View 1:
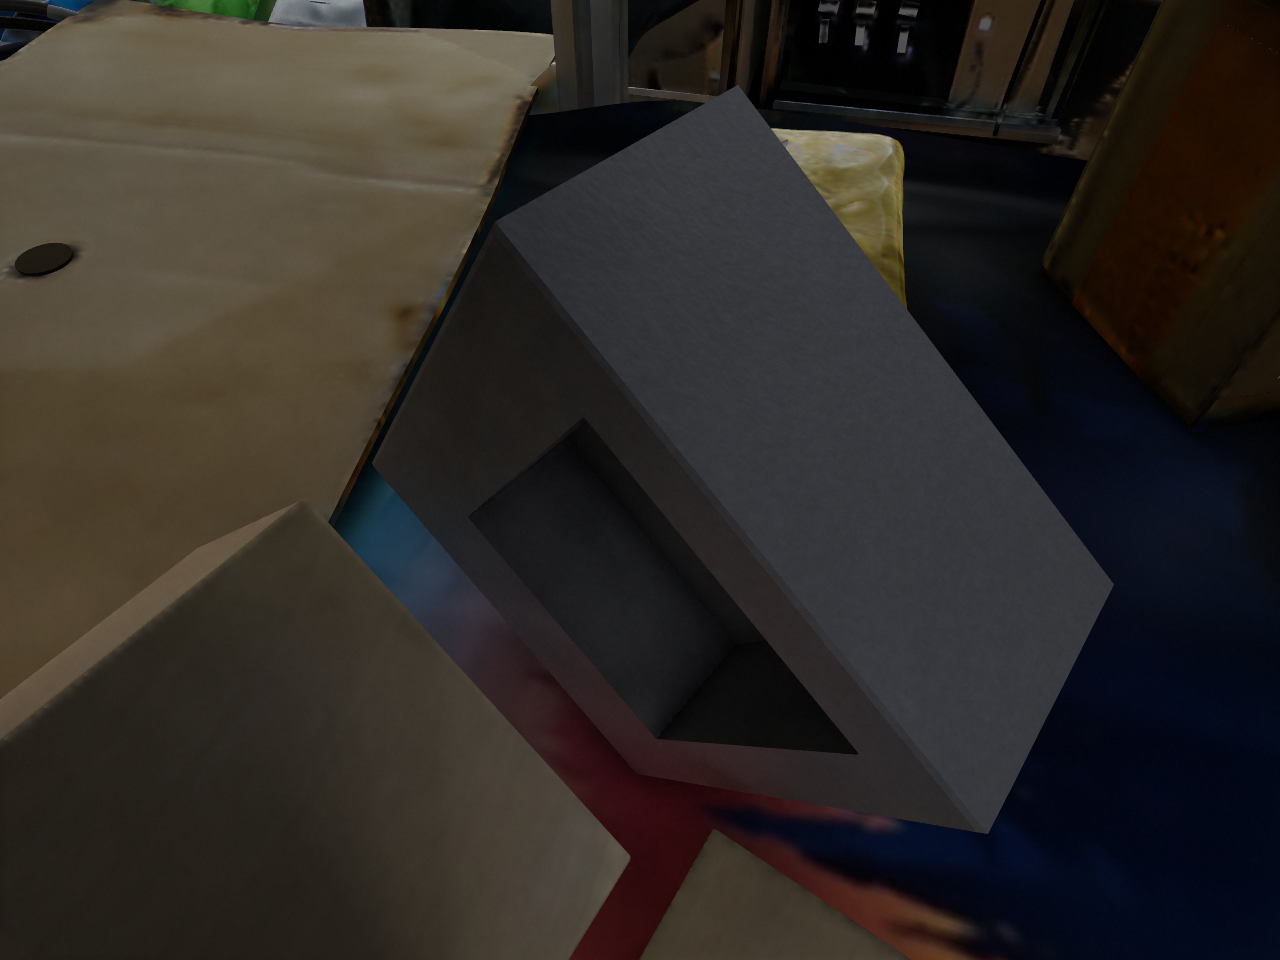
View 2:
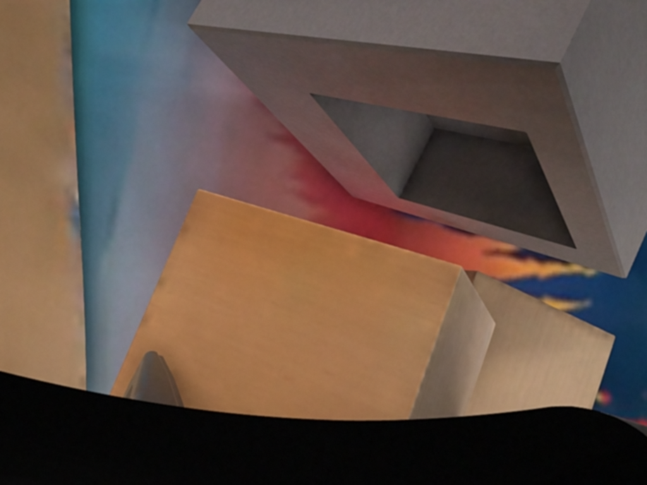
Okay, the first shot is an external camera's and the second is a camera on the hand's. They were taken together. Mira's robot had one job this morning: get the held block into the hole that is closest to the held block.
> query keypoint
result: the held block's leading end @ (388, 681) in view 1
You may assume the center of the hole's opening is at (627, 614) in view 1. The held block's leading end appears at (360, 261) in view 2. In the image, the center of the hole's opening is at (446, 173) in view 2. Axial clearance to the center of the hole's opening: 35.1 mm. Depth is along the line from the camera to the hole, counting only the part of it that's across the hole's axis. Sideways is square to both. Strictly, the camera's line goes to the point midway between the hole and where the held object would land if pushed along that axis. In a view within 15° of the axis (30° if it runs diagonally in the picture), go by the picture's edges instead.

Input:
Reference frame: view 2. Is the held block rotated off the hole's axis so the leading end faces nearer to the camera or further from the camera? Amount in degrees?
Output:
1.2° nearer
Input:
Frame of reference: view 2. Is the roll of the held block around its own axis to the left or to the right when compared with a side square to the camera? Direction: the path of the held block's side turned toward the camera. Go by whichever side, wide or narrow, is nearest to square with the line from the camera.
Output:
left
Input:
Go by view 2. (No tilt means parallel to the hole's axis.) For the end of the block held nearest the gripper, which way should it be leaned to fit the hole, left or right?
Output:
left
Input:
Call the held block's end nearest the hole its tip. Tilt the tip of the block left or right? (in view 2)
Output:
Right
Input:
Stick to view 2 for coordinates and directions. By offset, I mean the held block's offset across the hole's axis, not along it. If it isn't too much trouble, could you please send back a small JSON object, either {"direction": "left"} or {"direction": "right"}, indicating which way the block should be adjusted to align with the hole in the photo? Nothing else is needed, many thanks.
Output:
{"direction": "right"}
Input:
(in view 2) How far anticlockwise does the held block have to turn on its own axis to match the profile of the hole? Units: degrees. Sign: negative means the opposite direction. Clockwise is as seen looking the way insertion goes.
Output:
12.0
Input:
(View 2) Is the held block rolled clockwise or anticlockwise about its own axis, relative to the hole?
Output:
clockwise
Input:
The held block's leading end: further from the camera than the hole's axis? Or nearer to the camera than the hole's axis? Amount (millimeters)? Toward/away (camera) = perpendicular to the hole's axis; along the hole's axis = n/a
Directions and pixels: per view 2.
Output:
16.0 mm nearer
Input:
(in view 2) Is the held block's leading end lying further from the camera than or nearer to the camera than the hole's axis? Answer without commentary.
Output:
nearer
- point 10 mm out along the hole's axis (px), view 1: (587, 655)
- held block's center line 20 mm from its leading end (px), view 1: (273, 802)
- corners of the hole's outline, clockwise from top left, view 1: (467, 516), (583, 416), (859, 754), (655, 738)
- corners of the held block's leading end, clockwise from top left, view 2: (197, 187), (462, 265), (496, 323), (299, 259)
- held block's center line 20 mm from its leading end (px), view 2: (330, 341)
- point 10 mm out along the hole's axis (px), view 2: (430, 205)
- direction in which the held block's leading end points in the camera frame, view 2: [0.36, -0.92, 0.16]
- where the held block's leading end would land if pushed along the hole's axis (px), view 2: (425, 137)
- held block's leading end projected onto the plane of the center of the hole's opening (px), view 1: (560, 529)
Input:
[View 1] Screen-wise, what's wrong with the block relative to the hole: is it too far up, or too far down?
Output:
It's too far up on the screen.
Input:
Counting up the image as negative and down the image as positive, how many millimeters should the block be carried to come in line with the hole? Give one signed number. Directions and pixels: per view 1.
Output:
+18.0 mm
